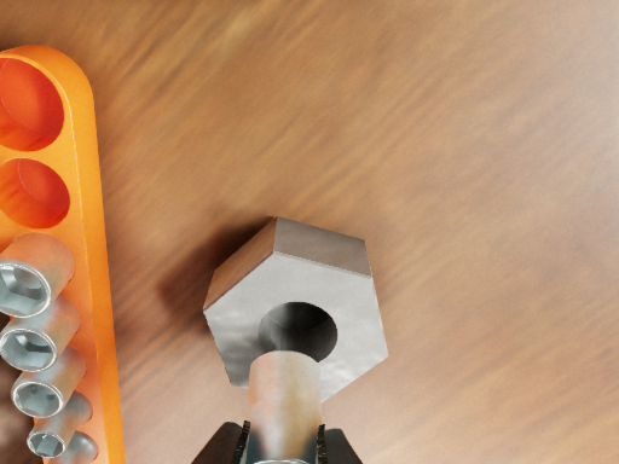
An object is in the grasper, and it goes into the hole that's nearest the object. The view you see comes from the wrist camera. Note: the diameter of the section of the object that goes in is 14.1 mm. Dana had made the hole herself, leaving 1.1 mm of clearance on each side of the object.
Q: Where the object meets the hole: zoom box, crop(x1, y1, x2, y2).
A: crop(200, 204, 460, 464)
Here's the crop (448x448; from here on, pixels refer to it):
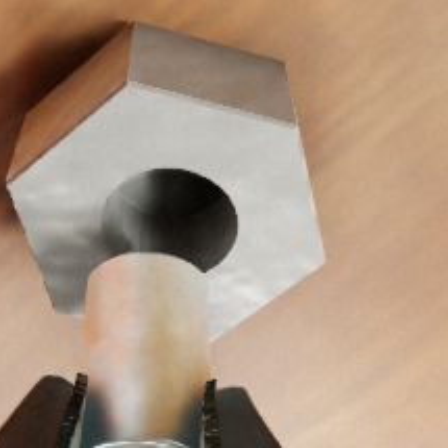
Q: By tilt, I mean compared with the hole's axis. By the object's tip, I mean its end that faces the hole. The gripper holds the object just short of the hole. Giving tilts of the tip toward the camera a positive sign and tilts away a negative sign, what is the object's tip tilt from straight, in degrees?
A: +18°
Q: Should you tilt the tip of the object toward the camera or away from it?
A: away
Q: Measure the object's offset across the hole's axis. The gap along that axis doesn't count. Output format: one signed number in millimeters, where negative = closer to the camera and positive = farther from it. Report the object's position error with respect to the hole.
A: 4.5
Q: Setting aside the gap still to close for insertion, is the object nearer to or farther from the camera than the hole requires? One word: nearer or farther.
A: farther
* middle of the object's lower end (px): (148, 283)
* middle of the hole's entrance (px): (169, 225)
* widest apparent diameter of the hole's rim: 139 px
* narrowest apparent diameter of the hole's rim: 112 px
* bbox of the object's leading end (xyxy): [87, 249, 208, 314]
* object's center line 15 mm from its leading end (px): (142, 411)
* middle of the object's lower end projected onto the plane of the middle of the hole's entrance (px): (149, 256)
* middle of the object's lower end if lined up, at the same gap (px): (168, 252)
